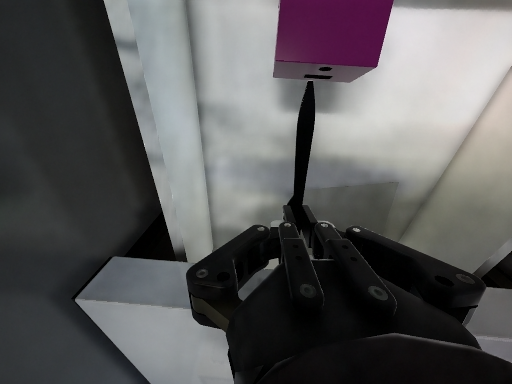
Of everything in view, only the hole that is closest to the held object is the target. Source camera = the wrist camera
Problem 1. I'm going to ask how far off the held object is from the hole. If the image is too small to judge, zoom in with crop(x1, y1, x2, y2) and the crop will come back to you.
crop(260, 40, 360, 140)
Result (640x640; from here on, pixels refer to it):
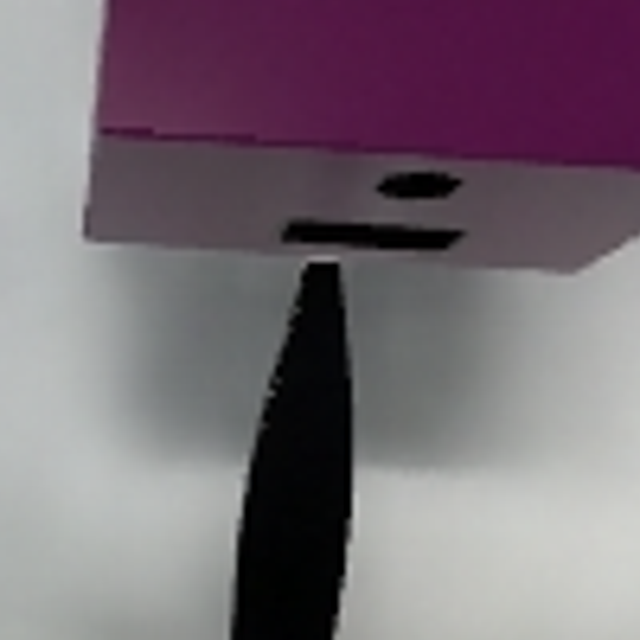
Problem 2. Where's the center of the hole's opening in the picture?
(369, 236)
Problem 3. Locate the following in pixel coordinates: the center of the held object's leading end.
(322, 263)
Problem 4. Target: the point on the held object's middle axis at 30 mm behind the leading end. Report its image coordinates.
(294, 547)
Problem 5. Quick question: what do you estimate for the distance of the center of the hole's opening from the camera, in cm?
15.9 cm
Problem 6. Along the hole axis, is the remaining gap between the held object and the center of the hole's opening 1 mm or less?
No
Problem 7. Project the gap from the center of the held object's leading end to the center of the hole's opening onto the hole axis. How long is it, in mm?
3 mm
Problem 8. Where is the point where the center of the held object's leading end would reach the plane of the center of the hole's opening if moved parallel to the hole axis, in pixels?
(327, 231)
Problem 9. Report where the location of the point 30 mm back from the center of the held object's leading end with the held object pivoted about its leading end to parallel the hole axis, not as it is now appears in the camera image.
(280, 546)
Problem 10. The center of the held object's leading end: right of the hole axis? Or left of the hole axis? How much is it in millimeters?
Left, 5 mm
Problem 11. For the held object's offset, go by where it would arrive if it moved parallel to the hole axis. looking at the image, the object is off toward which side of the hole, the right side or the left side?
the left side
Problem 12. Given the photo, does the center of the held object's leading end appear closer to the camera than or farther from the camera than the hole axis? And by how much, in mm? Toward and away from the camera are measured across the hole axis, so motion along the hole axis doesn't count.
Hard to tell from this view: probably between 11 mm closer and 0 mm. A closer look or another angle would help.
